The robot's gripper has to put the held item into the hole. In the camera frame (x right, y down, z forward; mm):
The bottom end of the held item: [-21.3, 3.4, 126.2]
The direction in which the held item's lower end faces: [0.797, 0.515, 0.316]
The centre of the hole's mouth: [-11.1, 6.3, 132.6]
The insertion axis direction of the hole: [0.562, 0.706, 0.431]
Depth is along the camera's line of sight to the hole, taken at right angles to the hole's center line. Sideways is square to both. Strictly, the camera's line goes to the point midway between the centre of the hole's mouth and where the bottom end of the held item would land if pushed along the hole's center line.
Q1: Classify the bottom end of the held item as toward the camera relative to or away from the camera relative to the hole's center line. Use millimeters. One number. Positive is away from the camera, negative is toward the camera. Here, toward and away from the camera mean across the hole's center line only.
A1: -1
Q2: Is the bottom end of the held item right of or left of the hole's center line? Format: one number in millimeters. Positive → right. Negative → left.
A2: -6
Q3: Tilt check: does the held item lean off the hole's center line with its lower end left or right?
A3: Right
